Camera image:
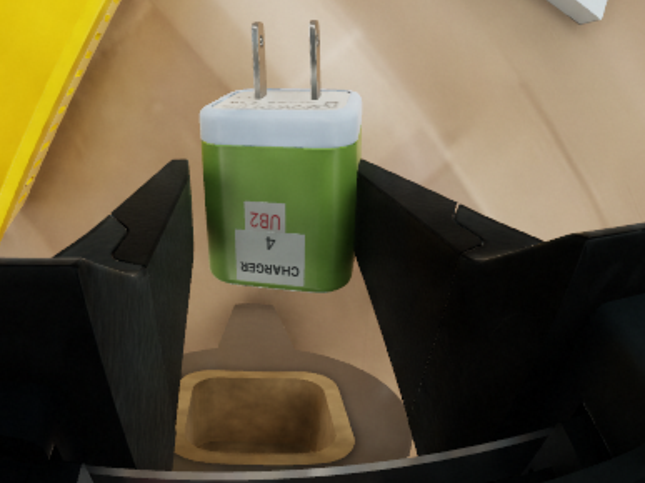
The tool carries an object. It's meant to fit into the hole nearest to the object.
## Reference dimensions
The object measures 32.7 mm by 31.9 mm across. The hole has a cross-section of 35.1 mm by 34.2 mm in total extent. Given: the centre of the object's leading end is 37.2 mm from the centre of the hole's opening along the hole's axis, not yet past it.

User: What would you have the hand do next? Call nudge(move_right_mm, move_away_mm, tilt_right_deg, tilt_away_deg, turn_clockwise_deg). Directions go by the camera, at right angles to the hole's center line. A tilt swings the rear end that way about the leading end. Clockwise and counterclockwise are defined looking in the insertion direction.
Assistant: nudge(-4.2, -10.3, 3, 11, -16)

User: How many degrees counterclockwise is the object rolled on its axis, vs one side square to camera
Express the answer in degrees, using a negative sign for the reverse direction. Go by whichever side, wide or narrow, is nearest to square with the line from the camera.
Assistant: -11

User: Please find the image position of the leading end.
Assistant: (287, 260)

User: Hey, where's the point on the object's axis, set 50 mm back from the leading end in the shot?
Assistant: (283, 49)

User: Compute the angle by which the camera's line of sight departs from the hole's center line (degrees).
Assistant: 56°

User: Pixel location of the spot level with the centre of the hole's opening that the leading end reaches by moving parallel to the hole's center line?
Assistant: (277, 391)

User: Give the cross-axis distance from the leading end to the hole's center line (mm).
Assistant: 11.1 mm
